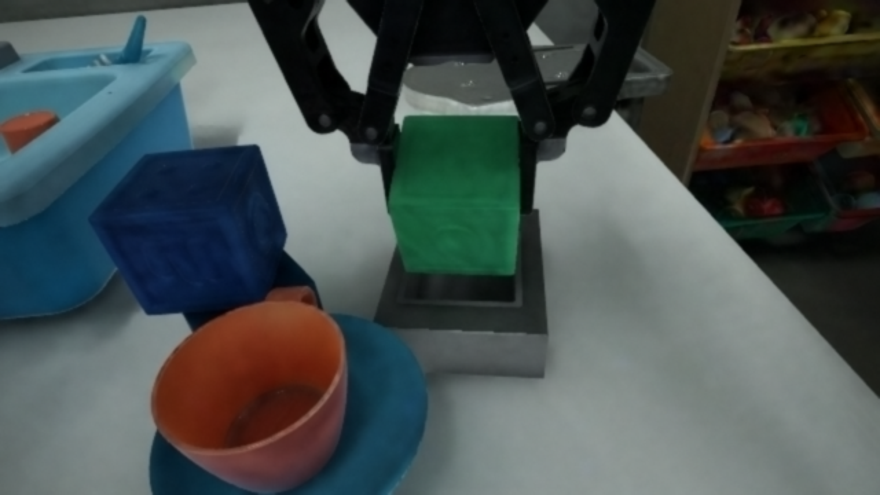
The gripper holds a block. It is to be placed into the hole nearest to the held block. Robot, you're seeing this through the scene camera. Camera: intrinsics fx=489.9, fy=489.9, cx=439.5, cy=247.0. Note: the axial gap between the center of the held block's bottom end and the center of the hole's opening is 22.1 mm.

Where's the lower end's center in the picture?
[462, 230]
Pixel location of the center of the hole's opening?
[462, 263]
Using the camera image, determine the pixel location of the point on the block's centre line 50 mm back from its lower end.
[457, 163]
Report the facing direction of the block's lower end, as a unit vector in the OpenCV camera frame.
[0.08, 0.55, 0.83]
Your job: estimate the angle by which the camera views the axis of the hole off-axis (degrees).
50 deg
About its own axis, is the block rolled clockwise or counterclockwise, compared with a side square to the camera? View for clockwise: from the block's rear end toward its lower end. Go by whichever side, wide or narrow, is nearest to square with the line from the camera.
Clockwise
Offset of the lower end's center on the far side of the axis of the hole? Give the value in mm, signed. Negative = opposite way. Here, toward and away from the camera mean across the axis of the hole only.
+0.7
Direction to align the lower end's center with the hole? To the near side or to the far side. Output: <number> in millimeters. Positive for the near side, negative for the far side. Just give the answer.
+0.7
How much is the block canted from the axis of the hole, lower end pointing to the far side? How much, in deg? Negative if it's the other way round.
+19
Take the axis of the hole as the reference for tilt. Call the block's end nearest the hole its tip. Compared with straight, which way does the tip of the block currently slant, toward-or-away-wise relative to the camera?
Away from the camera
